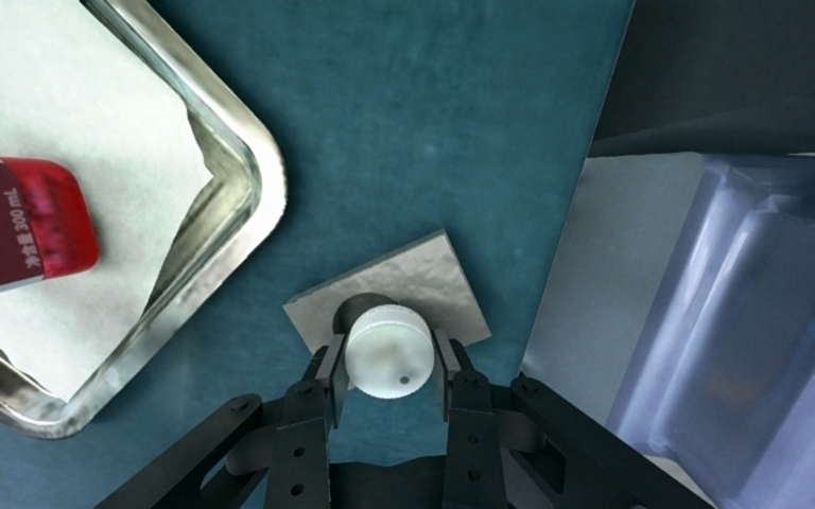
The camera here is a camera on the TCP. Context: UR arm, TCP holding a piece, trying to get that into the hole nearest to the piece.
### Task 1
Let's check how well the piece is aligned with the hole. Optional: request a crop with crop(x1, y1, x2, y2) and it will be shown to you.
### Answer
crop(270, 240, 490, 460)
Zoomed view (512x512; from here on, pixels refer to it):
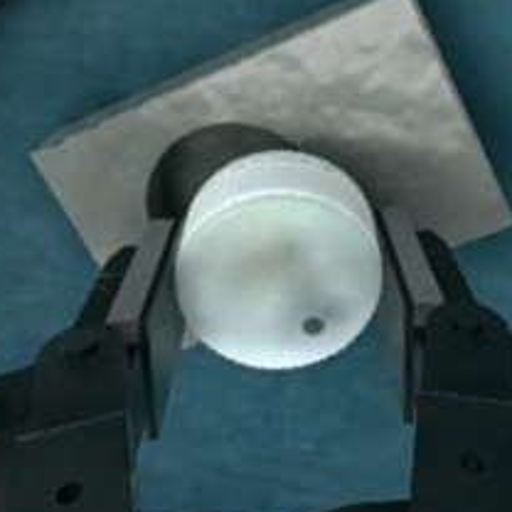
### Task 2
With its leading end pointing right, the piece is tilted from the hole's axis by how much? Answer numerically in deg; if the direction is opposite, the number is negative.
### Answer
-6
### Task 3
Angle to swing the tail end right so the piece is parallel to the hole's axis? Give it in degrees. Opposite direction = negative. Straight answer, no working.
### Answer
-6
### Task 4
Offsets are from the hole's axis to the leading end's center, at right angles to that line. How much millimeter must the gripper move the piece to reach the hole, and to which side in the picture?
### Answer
10.8 mm to the left
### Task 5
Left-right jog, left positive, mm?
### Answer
10.8 mm
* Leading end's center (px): (280, 233)
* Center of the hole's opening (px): (236, 207)
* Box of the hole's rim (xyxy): [145, 122, 328, 287]
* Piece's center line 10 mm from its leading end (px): (279, 261)
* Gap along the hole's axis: 5.8 mm
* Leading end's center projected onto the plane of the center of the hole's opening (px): (282, 219)
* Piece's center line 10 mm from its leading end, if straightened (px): (274, 261)
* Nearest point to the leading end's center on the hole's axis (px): (232, 221)
